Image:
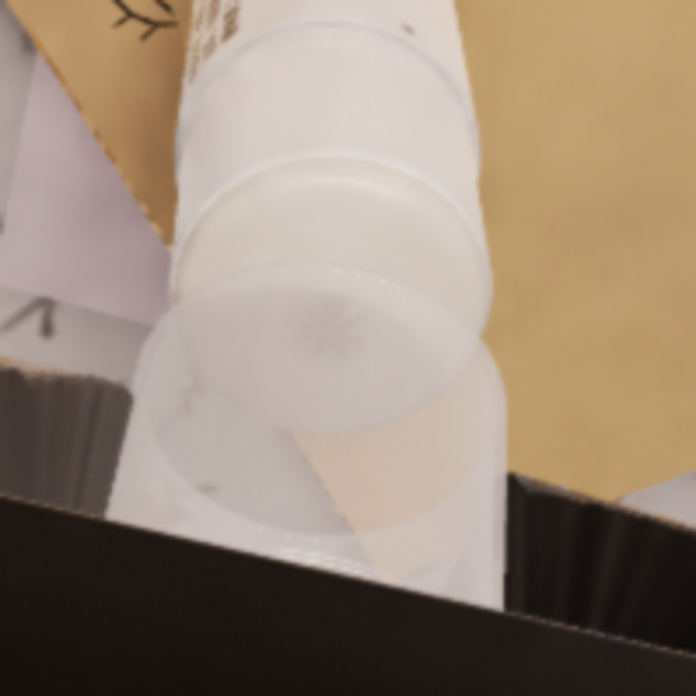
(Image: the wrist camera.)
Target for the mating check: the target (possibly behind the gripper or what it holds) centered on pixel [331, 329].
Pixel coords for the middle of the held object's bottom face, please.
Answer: x=319, y=412
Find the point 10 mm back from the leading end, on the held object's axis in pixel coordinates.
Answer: x=306, y=515
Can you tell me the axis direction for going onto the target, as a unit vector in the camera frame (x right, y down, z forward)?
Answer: [-0.01, -0.67, 0.74]
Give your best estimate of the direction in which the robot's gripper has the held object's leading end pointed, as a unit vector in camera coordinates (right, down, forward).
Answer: [0.08, -0.73, 0.68]
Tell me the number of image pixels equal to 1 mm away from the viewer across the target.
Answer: 11.9
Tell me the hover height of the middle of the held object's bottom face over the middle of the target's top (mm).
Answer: 5
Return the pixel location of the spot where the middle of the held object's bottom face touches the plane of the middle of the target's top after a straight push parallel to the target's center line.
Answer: x=318, y=373
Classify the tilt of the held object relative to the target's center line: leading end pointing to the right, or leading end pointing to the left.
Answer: right
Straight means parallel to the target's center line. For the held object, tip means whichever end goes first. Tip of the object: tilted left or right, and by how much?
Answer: Right by 5°
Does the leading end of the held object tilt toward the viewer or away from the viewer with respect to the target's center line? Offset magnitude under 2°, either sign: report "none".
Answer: toward
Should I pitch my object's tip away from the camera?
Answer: Yes.
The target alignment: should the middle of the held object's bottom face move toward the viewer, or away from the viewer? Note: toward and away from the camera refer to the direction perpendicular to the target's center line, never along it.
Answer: toward
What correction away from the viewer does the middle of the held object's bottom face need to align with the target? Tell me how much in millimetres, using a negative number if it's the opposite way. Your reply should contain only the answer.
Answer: -4
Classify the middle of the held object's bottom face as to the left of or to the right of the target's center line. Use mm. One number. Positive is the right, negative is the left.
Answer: -1
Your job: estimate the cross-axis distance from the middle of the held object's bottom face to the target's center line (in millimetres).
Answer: 4
